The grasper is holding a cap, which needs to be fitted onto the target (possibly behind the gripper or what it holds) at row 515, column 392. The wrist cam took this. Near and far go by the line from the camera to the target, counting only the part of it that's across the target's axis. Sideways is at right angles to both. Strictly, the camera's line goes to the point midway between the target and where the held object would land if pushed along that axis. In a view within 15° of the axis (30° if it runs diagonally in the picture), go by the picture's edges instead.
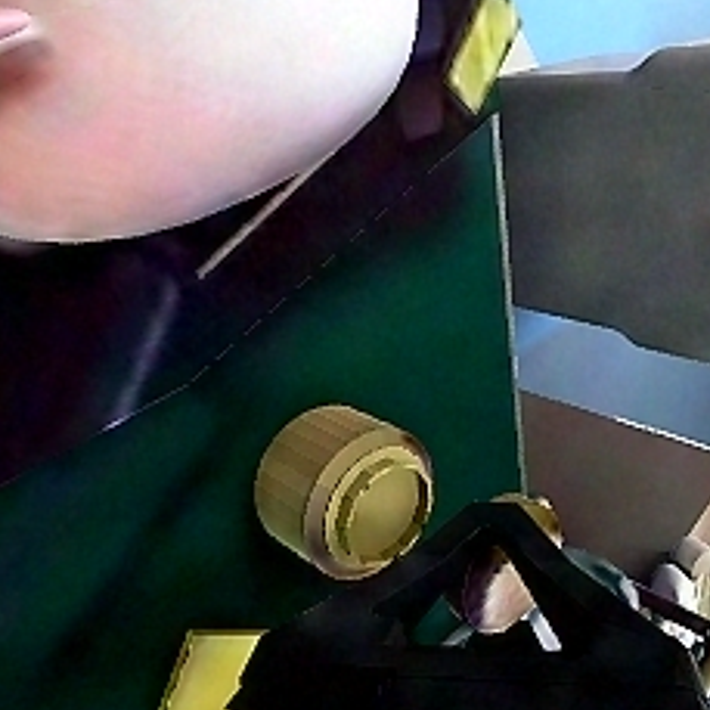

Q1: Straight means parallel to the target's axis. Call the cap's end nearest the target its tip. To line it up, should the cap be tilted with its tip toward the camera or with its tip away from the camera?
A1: Tilt it 7° with its tip toward the camera.
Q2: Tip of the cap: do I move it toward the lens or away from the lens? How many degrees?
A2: Toward the lens, 7°
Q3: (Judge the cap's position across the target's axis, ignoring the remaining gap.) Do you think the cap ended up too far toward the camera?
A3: No
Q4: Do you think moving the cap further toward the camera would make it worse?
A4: No
